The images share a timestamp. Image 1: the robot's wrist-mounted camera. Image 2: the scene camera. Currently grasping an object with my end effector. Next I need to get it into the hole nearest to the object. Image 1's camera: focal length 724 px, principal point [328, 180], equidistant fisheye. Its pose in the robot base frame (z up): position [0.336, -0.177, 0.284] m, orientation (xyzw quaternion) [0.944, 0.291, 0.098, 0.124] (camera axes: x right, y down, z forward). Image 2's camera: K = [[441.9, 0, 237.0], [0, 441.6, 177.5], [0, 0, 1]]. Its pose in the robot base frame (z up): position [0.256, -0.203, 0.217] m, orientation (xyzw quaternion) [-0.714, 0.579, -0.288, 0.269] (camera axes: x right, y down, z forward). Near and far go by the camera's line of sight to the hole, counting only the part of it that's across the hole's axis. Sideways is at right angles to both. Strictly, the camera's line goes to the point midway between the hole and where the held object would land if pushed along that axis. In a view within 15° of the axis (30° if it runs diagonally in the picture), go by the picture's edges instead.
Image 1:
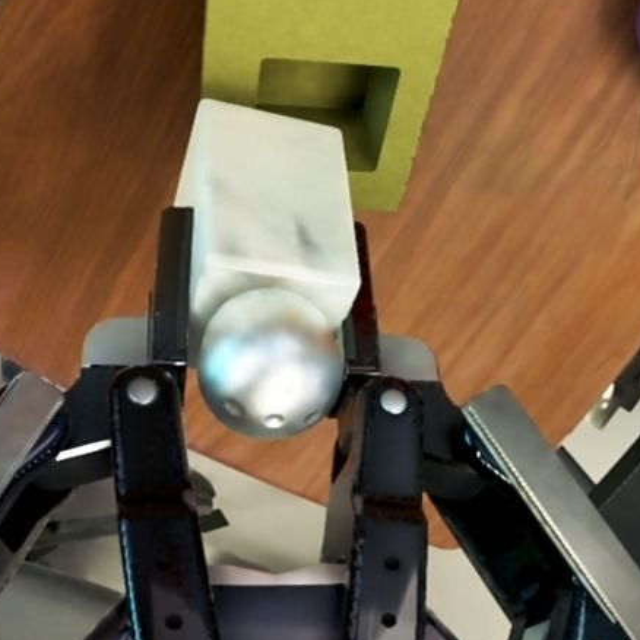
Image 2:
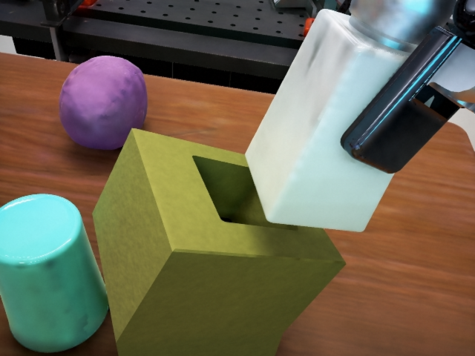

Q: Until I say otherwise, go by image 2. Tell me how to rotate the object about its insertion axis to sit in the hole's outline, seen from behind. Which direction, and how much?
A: Counterclockwise, 11 degrees
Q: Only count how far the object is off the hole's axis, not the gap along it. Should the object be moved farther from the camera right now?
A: Yes
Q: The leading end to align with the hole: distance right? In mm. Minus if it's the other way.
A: -16.4
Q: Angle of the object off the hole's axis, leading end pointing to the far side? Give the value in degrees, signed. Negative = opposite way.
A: 8
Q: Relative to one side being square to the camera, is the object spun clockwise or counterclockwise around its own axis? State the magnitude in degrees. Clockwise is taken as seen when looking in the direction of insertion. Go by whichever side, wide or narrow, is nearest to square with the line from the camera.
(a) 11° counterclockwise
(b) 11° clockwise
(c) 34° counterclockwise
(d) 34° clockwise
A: c
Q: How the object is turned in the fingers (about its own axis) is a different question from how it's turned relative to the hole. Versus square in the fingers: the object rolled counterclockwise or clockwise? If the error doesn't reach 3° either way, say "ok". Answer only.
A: clockwise
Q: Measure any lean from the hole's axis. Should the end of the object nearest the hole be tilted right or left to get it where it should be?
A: left
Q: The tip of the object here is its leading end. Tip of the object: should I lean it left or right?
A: Left.
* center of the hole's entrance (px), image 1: [322, 118]
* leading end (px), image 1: [253, 173]
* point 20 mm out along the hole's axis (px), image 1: [329, 168]
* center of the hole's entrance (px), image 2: [245, 192]
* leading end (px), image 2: [300, 192]
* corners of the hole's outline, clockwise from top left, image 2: [191, 154], [262, 170], [300, 231], [221, 221]
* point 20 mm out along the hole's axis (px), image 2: [271, 152]
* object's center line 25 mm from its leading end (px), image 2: [332, 132]
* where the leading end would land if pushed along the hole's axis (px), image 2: [273, 228]
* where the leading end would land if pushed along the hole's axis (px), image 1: [253, 129]
